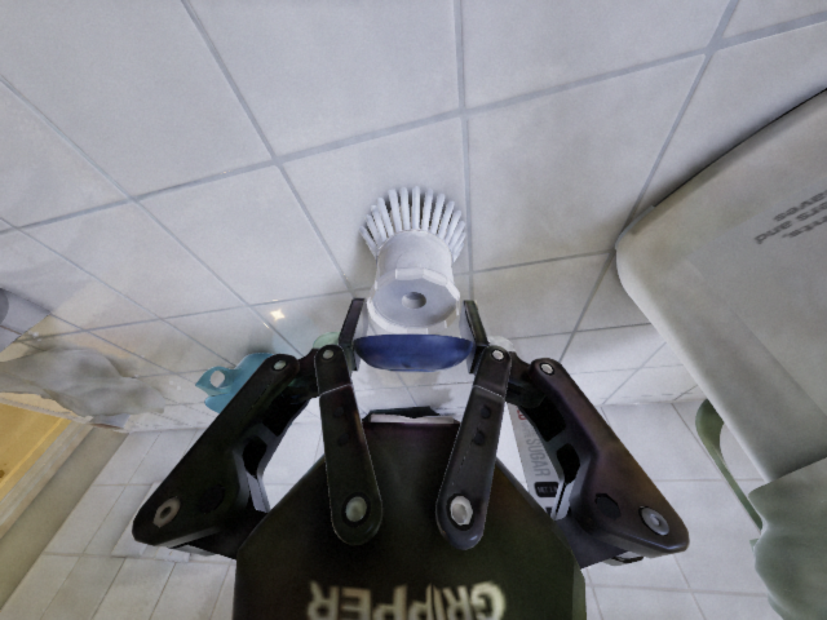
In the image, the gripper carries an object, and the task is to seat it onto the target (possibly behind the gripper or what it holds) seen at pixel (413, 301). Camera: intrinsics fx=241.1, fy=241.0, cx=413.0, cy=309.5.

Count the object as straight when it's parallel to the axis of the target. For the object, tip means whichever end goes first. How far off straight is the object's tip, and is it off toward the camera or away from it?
26°, toward the camera
